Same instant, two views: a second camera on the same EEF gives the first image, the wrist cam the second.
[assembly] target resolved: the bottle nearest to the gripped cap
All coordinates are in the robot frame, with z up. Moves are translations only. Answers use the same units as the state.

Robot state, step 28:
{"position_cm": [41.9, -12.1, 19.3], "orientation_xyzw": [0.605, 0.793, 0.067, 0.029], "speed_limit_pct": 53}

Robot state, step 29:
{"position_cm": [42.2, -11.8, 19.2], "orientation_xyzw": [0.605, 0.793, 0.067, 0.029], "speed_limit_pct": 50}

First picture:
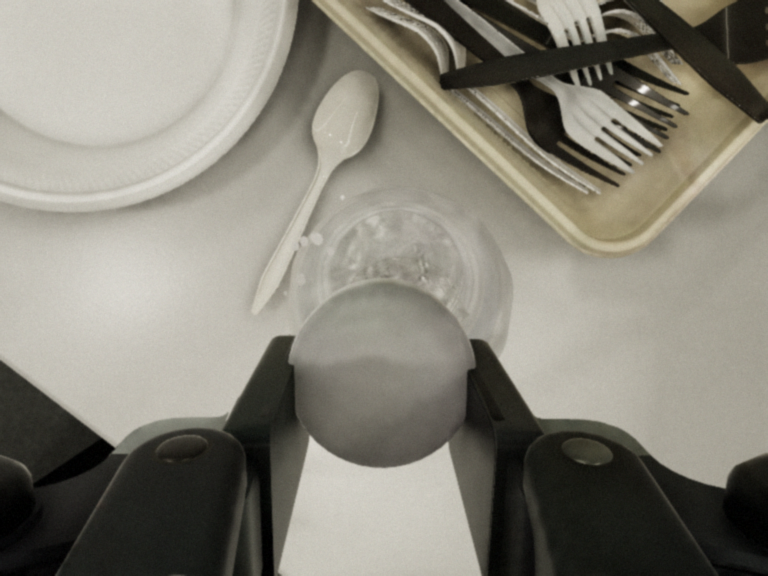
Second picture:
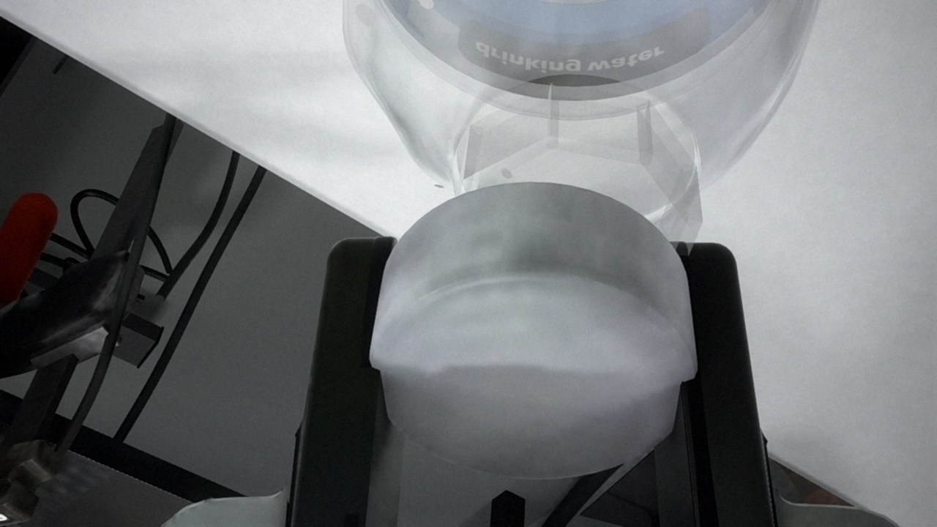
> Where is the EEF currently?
[42.2, -11.8, 19.2]
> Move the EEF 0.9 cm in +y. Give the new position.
[42.2, -10.9, 19.2]
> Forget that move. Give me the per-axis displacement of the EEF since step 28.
[0.3, 0.3, -0.1]
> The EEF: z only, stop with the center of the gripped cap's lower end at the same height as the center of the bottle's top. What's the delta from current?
[0.0, 0.0, -0.2]
